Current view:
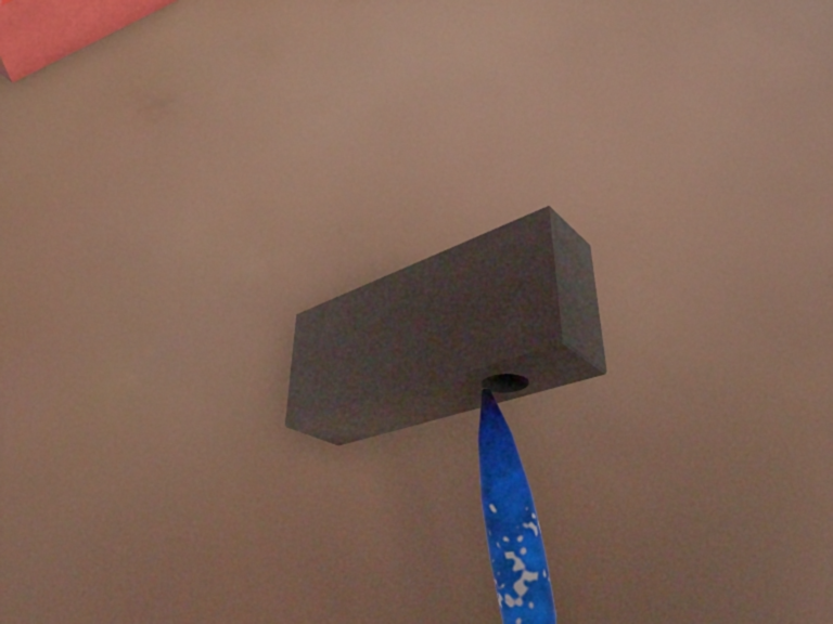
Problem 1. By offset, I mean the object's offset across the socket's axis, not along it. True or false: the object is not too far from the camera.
False
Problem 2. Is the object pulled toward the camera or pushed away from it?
pushed
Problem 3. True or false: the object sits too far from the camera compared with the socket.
True
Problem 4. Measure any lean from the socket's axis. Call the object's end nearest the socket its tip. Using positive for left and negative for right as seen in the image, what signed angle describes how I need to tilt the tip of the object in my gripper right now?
-8°
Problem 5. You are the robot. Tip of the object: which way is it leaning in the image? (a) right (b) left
b
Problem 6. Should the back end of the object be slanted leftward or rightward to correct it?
It should be slanted leftward.
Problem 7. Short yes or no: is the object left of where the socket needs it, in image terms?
Yes
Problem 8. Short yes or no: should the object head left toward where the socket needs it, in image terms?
No
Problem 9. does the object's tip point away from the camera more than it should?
no
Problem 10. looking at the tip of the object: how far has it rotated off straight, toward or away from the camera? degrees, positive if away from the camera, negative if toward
-16°
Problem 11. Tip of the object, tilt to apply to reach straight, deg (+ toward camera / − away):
-16°
